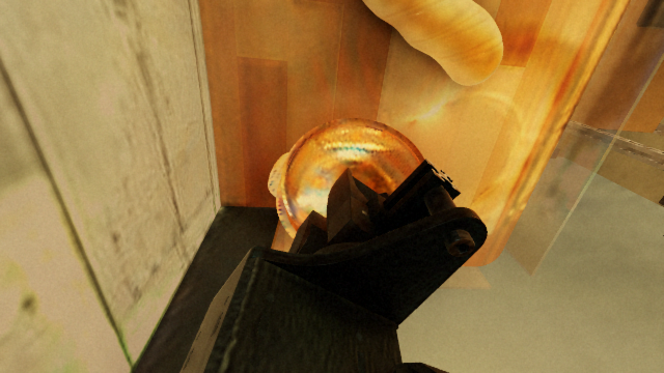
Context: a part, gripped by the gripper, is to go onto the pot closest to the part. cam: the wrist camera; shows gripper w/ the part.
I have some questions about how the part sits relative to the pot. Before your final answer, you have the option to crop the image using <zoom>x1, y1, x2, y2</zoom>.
<zoom>150, 0, 480, 330</zoom>
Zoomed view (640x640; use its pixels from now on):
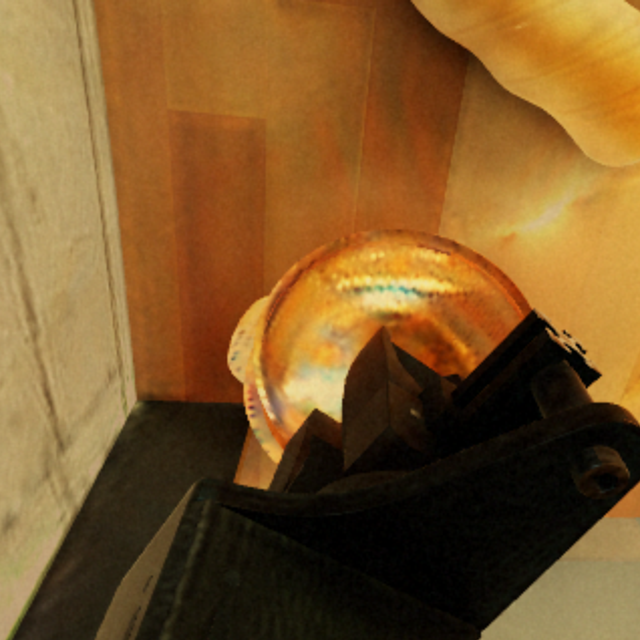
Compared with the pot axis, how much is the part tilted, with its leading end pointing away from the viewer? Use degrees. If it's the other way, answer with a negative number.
7
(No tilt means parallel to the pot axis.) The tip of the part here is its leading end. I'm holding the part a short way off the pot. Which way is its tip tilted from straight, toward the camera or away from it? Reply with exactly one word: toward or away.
away
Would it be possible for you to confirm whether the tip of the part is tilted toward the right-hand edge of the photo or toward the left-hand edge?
It is tilted toward the right-hand edge.
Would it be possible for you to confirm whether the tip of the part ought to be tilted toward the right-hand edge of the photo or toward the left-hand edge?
It ought to be tilted toward the left-hand edge.
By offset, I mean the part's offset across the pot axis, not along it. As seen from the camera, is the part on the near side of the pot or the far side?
near
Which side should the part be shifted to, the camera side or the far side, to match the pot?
The far side, 15.0 mm.
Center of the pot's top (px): (383, 395)
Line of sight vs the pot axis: 34°
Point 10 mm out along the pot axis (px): (387, 413)
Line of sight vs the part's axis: 27°
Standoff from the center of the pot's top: 13.4 mm
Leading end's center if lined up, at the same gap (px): (389, 419)
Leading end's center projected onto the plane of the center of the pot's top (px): (387, 353)
